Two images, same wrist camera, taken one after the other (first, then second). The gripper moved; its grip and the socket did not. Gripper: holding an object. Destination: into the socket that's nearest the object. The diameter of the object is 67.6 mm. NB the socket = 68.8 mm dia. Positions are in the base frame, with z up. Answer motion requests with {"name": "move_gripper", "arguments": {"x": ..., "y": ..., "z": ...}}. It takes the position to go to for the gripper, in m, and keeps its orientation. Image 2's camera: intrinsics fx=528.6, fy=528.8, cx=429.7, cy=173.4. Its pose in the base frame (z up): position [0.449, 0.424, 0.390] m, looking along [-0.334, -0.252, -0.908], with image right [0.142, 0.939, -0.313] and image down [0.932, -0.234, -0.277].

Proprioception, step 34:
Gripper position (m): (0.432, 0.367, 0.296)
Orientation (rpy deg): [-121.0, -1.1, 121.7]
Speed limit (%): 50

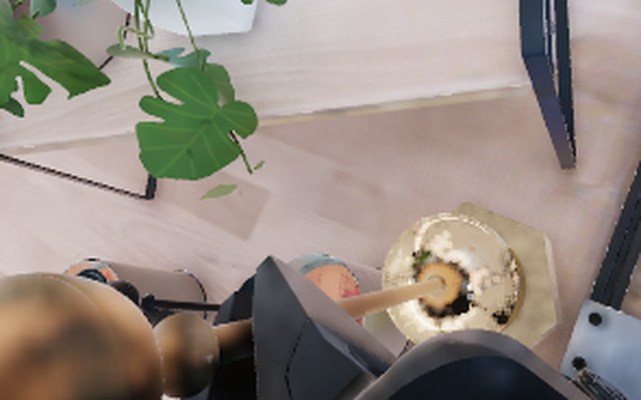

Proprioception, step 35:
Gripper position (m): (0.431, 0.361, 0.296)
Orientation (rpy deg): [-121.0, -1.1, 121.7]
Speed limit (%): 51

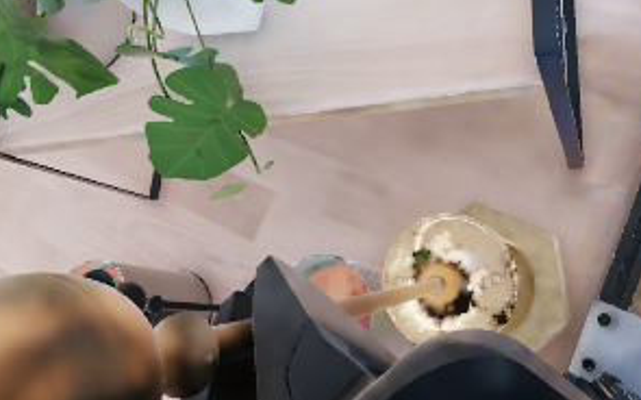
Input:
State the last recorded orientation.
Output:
[-121.0, -1.1, 121.7]

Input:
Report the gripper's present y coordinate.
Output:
0.361

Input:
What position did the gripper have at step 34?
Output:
(0.432, 0.367, 0.296)
